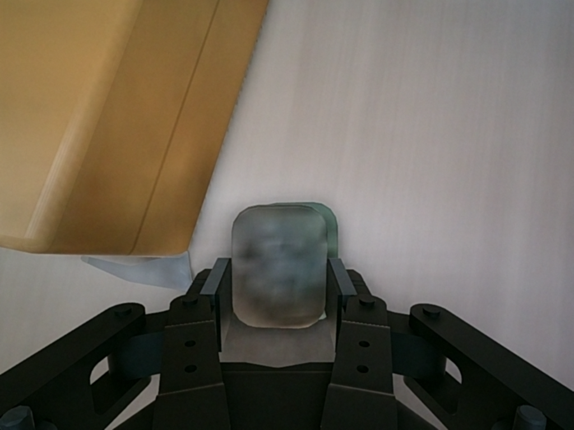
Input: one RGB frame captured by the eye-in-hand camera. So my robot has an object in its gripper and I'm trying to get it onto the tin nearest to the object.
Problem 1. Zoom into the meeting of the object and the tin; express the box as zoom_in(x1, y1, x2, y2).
zoom_in(160, 120, 430, 390)
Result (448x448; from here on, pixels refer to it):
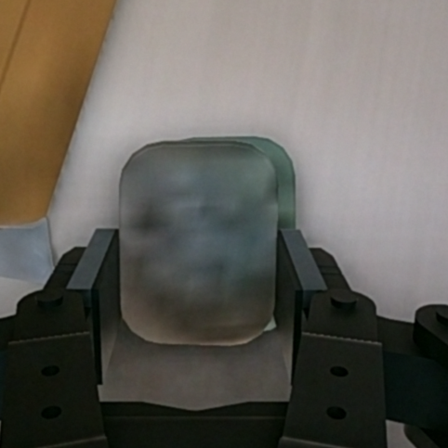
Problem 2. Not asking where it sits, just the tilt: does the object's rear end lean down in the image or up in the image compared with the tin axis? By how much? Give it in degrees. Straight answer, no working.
down, 19 degrees
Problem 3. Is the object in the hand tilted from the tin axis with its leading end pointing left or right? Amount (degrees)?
0 degrees
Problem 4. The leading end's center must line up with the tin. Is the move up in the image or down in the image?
up
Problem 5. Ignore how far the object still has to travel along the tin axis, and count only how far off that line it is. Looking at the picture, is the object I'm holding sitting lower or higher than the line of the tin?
lower
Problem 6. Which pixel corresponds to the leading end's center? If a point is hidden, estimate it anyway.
(197, 242)
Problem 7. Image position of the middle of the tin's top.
(224, 232)
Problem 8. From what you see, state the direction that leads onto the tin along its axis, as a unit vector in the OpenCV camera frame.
[-0.02, 0.13, 0.99]
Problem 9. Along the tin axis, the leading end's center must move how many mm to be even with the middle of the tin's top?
Unclear when looking along the axis: probably 4 to 21 mm. A look from the side would settle it.
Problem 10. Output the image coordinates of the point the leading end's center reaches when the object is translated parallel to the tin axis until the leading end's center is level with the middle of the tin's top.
(197, 241)
